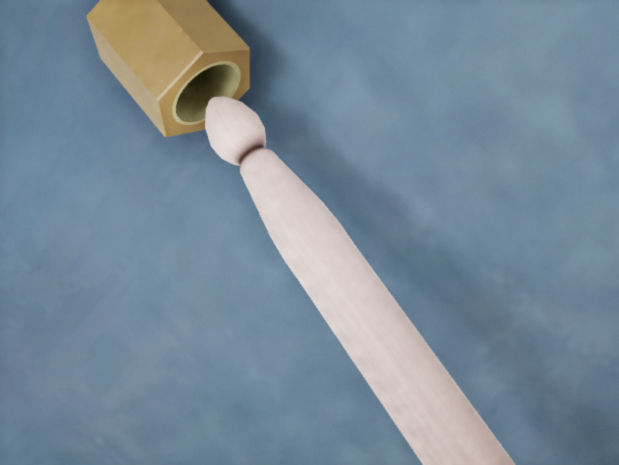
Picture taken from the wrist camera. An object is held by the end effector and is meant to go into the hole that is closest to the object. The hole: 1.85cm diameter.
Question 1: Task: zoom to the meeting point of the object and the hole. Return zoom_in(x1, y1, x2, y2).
zoom_in(110, 20, 350, 260)
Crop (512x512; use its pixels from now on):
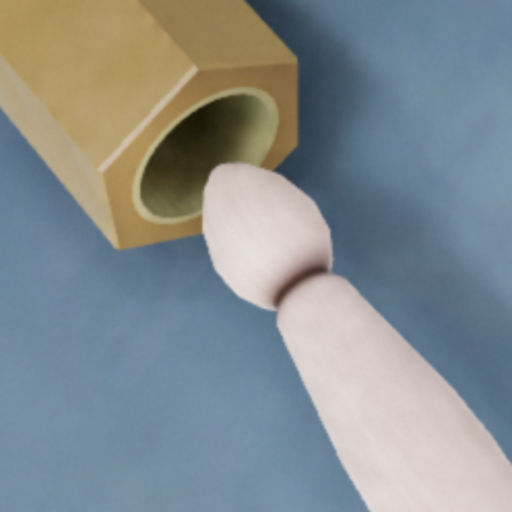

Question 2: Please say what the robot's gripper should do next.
Swing the object's rear end 5° to the right and 4° away from the viewer, pivoting on its leading end. Then push it straight in.

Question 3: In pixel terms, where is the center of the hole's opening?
(207, 158)

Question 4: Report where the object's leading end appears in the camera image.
(218, 169)

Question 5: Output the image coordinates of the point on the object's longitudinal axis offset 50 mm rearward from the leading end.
(456, 502)

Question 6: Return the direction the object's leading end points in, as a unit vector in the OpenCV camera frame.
[-0.55, -0.77, 0.33]

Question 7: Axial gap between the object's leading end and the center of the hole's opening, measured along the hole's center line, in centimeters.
0.12 cm

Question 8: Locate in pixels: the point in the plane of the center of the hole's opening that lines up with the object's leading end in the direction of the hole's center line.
(212, 162)

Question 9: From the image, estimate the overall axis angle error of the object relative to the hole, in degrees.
6°
